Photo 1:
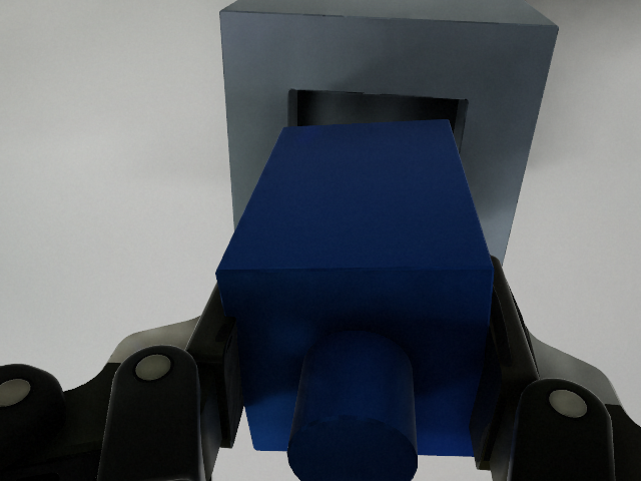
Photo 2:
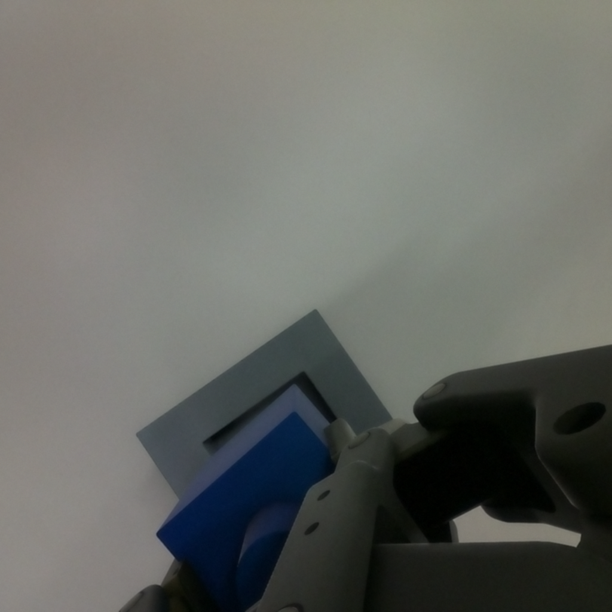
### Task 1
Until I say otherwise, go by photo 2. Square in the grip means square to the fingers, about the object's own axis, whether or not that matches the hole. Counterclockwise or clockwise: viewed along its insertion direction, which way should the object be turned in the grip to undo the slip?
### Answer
It should be turned clockwise in the grip.
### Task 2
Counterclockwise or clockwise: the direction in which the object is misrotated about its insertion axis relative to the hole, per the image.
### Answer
counterclockwise
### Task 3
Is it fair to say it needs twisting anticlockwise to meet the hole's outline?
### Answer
No
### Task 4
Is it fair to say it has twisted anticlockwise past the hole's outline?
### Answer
Yes
